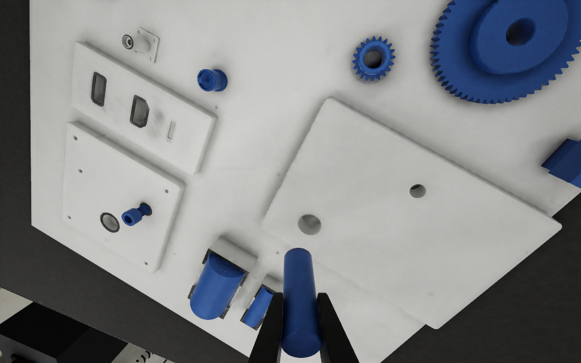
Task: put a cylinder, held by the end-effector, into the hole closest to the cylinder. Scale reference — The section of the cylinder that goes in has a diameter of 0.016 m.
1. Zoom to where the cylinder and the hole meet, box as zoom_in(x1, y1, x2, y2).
zoom_in(170, 110, 390, 330)
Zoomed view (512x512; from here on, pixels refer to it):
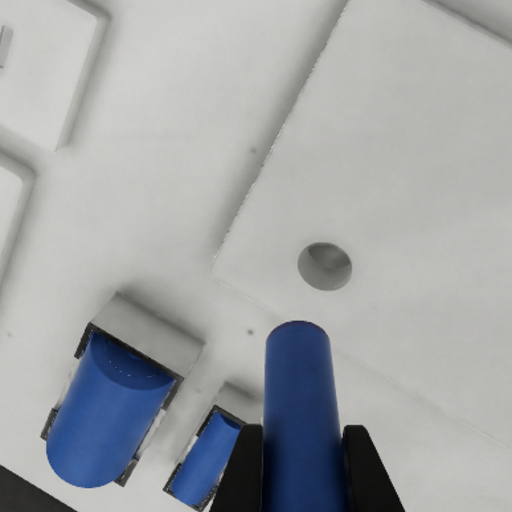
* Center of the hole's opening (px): (324,267)
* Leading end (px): (297,345)
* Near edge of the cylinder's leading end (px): (306,319)
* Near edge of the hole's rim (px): (332,244)
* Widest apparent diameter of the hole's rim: 55 px
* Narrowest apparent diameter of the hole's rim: 47 px
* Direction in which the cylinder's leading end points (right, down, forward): [0.00, -0.40, 0.92]
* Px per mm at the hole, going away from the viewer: 2.8
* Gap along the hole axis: 38.2 mm
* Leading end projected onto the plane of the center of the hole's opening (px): (325,267)
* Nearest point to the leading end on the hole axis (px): (297,345)
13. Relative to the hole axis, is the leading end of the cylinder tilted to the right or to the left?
Left
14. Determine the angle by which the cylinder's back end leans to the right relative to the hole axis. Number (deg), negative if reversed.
15
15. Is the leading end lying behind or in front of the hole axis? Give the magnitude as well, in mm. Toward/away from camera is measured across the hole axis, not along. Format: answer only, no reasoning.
0.1 mm in front
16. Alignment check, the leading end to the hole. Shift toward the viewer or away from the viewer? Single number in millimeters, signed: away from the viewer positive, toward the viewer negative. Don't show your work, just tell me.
0.1
